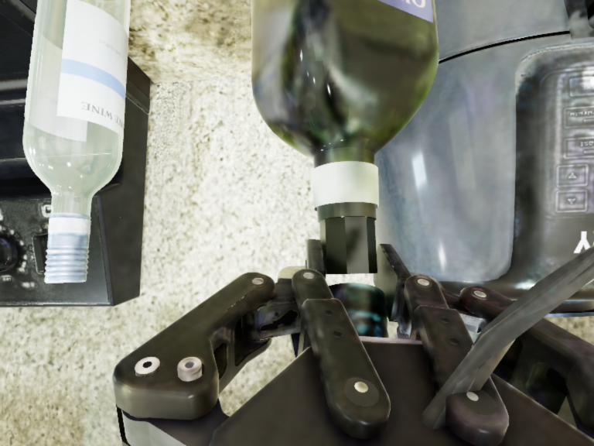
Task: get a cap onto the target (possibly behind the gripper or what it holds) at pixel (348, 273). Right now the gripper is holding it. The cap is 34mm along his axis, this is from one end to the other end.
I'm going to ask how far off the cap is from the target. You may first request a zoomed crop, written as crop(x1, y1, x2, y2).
crop(300, 240, 400, 340)
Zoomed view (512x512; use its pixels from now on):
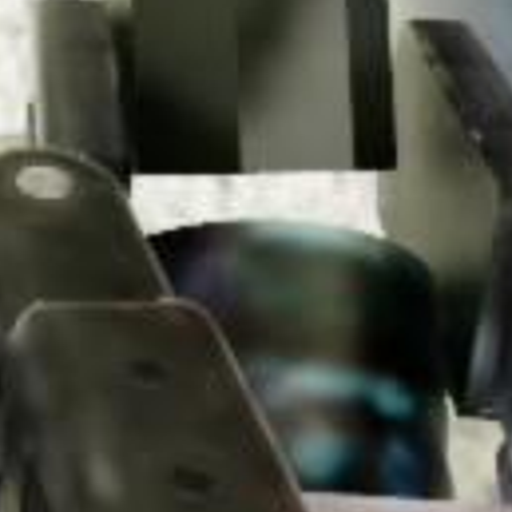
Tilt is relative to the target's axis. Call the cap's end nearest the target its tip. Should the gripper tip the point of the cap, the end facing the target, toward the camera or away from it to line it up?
Toward the camera
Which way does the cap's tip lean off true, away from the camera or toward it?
Away
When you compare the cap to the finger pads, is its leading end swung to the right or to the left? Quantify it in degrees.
0 degrees
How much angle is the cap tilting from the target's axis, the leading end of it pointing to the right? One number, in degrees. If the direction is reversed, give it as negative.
0
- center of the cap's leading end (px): (258, 291)
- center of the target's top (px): (249, 172)
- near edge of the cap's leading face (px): (255, 217)
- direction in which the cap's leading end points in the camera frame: [0.05, -0.82, 0.57]
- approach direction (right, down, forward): [-0.02, -0.99, 0.14]
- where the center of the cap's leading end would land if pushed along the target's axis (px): (253, 172)
